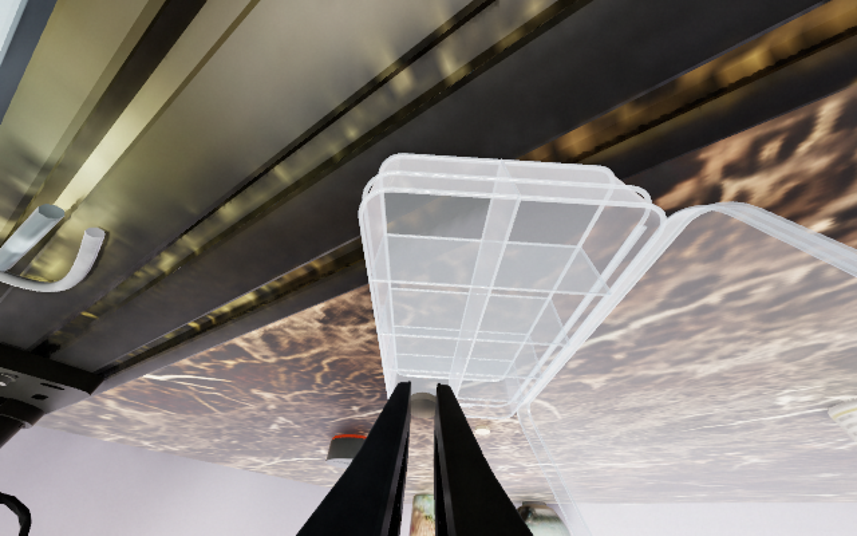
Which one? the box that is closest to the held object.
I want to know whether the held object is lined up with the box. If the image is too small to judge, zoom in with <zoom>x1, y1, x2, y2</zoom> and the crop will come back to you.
<zoom>340, 280, 500, 440</zoom>
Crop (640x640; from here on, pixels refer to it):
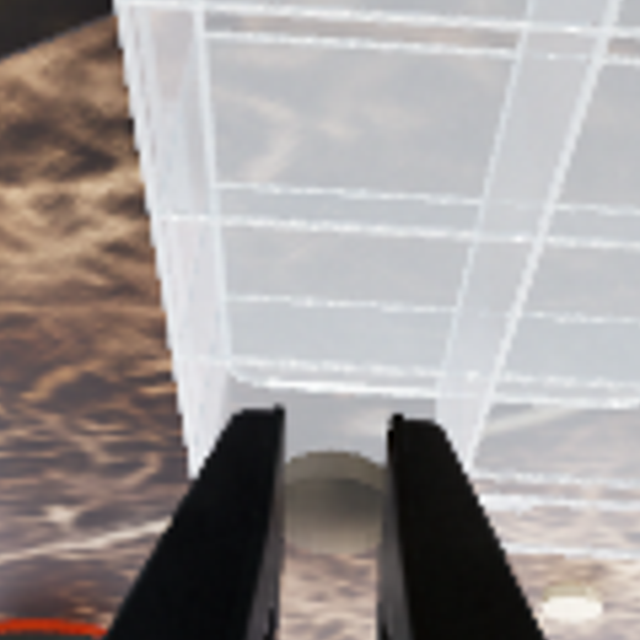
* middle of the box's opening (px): (341, 304)
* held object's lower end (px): (335, 478)
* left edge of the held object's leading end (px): (271, 473)
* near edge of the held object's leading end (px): (337, 438)
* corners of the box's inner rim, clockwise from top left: (160, 218), (533, 241), (492, 375), (180, 356)
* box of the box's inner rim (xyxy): [160, 218, 533, 375]
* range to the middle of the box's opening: 9.6 cm
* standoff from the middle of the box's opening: 9 mm
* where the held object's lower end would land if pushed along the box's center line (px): (340, 387)
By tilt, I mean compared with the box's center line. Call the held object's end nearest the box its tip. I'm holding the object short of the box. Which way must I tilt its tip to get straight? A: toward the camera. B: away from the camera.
A
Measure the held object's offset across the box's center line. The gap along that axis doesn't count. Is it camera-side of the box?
No.
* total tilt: 12.4°
